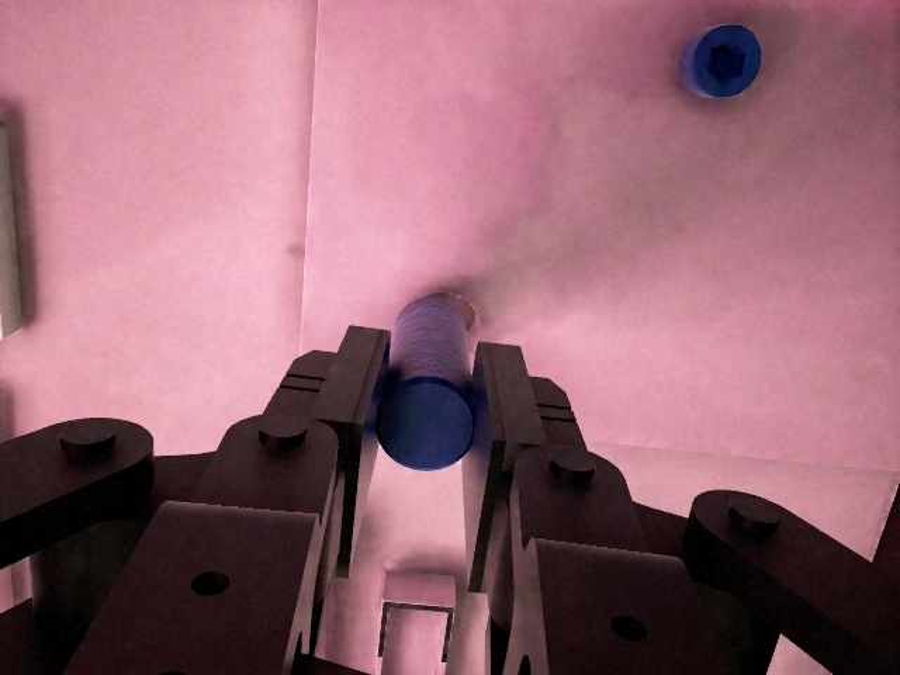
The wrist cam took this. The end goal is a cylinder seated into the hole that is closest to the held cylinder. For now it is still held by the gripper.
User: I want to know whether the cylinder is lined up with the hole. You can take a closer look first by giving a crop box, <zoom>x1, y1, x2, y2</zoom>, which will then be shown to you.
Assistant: <zoom>340, 220, 580, 460</zoom>
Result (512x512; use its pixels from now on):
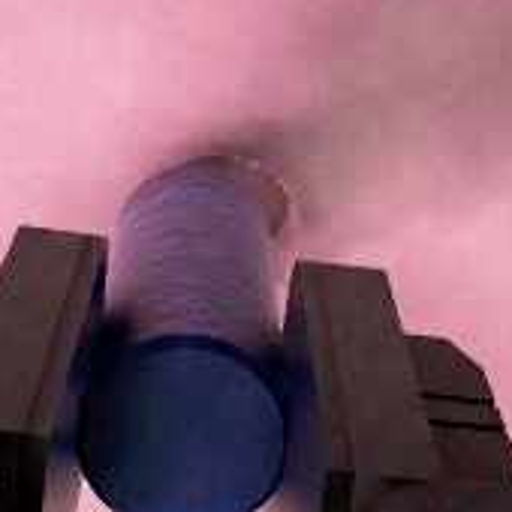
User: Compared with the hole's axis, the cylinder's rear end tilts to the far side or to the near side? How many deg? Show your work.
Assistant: If it were straight, the cylinder would be seen about 19° from end-on
It's seen about 17° from end-on
Its rear end leans 19 - 17 = 2° to the near side, so its leading end points to the far side
Answer: 2 degrees to the near side
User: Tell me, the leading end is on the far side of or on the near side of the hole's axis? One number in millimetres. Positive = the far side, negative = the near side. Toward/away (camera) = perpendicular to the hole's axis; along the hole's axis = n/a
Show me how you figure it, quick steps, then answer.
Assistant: Leading end at [190, 240], hole at [218, 233]
Gap along the axis ≈ 3.7 mm
Pushed straight in, it lands at [191, 228]
Its miss has a component of 4.1 px to the near side
Scale that way ≈ 9.38 px/mm
Offset = 4.1 / 9.38 = 0.4 mm
Answer: -0.4
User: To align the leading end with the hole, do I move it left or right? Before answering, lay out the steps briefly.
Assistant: Leading end at [190, 240], hole at [218, 233]
Gap along the axis ≈ 3.7 mm
Pushed straight in, it lands at [191, 228]
Its miss has a component of 27.1 px left
Scale that way ≈ 9.95 px/mm
Offset = 27.1 / 9.95 = 2.7 mm
Answer: right
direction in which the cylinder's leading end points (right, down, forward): [-0.02, -0.29, 0.96]
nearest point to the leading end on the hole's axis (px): [218, 245]
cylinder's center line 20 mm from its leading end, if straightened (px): [187, 314]
